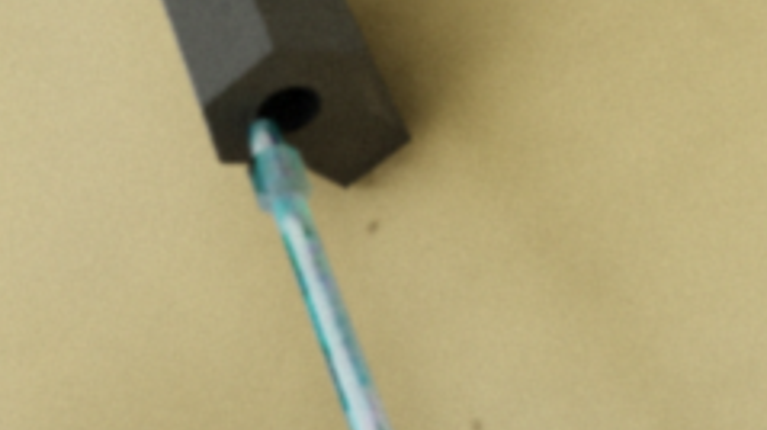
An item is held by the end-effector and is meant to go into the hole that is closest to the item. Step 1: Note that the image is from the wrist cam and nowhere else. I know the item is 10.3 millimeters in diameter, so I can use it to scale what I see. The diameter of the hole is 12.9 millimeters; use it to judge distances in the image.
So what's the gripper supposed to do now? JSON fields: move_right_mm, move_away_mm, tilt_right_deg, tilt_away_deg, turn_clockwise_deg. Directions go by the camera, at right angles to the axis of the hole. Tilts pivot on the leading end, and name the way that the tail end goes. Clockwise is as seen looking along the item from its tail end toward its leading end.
{"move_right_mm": 6.2, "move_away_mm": 0.4, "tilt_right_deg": 1, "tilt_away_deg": 5, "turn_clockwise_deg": 0}

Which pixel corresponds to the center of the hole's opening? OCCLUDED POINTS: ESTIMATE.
[289, 110]

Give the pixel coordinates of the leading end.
[260, 128]

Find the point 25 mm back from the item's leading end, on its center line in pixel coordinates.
[295, 224]

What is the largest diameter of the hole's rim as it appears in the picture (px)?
68

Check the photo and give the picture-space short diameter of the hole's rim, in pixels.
43

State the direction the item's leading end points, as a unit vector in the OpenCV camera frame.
[-0.30, -0.73, 0.61]

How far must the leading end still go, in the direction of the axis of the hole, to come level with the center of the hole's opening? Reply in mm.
1.8 mm

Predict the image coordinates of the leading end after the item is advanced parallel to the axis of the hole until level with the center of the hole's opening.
[257, 121]

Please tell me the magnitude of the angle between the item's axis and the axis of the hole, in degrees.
6
